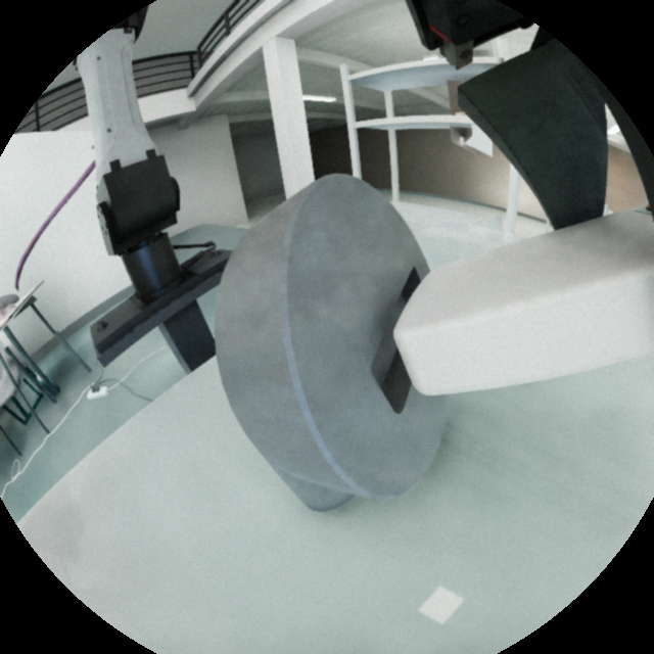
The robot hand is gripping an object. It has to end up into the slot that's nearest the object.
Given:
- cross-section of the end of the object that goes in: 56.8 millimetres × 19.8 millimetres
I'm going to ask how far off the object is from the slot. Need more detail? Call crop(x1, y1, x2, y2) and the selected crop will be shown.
crop(260, 180, 620, 540)
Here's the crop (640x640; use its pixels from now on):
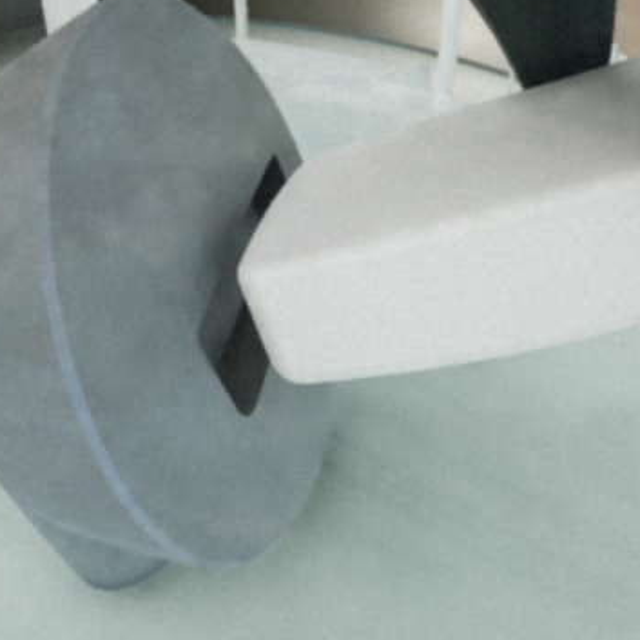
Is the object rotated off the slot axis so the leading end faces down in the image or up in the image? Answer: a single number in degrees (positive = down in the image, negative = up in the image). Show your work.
Leading end at (286, 247)
50 mm back along its center line: (564, 177)
If it were straight, that would be at (566, 185)
The difference has a component of 8.3 px up in the image
At about 6.69 px/mm, that's 8.3 / 6.69 = 1.2 mm
Its tail end leans asin(1.2 / 50) = 1° that way, so its leading end points down in the image
Answer: +1
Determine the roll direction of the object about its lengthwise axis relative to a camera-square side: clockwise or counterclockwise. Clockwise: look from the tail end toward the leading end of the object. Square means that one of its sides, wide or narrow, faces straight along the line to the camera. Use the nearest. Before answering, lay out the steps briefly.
Across its leading end, its midline runs from (269, 199) to (302, 292)
Square to the camera, that would run from (274, 196) to (297, 299)
So it's rolled about 21° counterclockwise
Answer: Counterclockwise
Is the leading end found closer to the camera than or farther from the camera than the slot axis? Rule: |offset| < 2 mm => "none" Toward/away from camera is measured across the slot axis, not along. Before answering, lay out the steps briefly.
Leading end at (286, 247), slot at (267, 261)
Gap along the axis ≈ 4.3 mm
Pushed straight in, it lands at (264, 252)
Its miss has a component of 1.0 px closer to the camera
Scale that way ≈ 1.94 px/mm
Offset = 1.0 / 1.94 = 0.5 mm
Answer: none
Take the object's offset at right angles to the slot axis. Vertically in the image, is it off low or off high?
High
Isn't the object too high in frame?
Yes
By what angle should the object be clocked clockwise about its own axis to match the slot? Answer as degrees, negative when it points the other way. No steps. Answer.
-9
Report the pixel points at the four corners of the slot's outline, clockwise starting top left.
(273, 148), (304, 226), (247, 431), (191, 330)
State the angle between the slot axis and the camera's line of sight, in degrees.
69 degrees
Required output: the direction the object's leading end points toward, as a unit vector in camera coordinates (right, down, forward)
[-0.75, 0.20, 0.63]
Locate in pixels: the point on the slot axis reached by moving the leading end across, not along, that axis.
(289, 257)
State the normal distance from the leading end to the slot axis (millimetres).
1.8 mm
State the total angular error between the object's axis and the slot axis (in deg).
1 degree
